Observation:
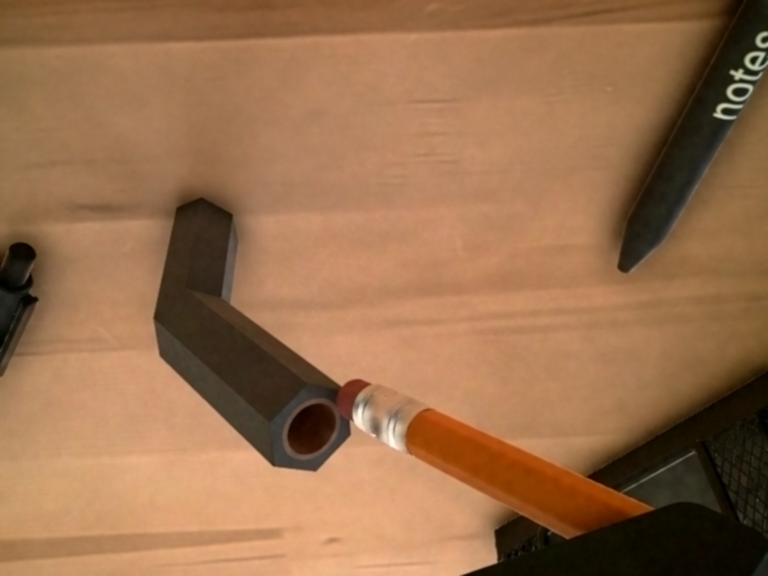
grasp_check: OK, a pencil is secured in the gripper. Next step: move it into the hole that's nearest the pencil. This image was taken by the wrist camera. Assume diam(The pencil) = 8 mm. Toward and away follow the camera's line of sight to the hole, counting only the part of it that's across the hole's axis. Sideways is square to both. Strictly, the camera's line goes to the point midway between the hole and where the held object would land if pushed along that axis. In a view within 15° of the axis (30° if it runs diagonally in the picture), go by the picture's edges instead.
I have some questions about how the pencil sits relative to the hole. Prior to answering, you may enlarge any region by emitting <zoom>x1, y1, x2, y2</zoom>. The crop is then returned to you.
<zoom>230, 290, 490, 550</zoom>
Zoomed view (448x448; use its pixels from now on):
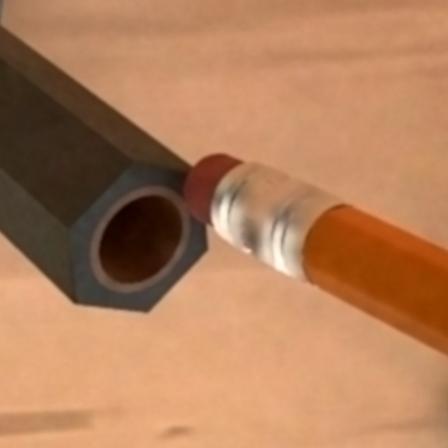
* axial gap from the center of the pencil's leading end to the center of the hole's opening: 1.6 mm

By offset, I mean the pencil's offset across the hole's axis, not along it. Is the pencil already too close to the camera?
No

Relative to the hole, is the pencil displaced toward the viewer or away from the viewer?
Away from the viewer
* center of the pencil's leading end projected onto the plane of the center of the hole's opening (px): (200, 178)
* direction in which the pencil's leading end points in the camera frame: [-0.62, -0.20, 0.76]

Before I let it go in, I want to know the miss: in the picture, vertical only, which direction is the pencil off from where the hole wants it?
Up

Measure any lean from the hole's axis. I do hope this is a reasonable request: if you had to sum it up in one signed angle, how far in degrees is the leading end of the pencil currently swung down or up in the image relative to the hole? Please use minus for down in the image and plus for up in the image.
-6.8°

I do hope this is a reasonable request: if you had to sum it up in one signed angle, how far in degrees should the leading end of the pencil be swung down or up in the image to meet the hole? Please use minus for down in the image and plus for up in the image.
+6.8°
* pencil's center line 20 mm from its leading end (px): (348, 253)
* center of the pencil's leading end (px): (208, 184)
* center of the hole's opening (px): (141, 239)
